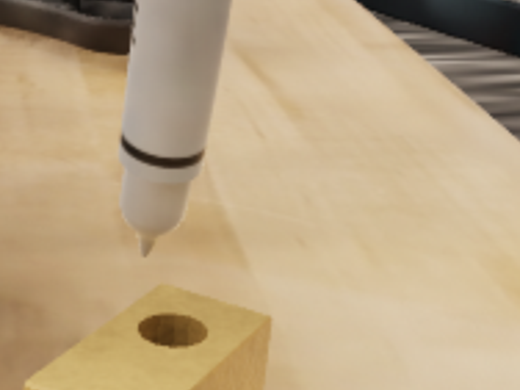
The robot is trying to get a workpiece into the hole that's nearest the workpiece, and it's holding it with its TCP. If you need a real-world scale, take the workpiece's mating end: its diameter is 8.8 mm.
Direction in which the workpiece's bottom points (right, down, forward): [-0.16, 0.70, 0.69]
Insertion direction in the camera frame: [-0.07, 0.85, 0.53]
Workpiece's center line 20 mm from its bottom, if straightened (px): (152, 106)
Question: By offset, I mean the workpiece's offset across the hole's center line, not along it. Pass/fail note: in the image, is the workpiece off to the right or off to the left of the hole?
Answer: Off to the left
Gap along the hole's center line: 8.0 mm
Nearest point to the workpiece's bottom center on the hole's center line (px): (176, 275)
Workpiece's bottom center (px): (144, 255)
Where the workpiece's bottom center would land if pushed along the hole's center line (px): (141, 308)
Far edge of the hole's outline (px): (173, 313)
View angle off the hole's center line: 61.6°
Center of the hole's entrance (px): (172, 330)
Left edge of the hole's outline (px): (137, 327)
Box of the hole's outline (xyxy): [137, 313, 207, 347]
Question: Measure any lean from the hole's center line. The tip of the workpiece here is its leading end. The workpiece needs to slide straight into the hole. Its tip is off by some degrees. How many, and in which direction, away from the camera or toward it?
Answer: 12.5 degrees, away from the camera.
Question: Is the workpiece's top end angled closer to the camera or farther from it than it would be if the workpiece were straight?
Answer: It's angled closer to the camera.
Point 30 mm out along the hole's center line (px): (188, 106)
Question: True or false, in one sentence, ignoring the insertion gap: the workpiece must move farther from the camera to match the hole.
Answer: False, it must not move farther from the camera.
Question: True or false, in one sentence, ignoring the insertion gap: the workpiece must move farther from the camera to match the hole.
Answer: False, it must not move farther from the camera.
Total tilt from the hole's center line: 13.5°
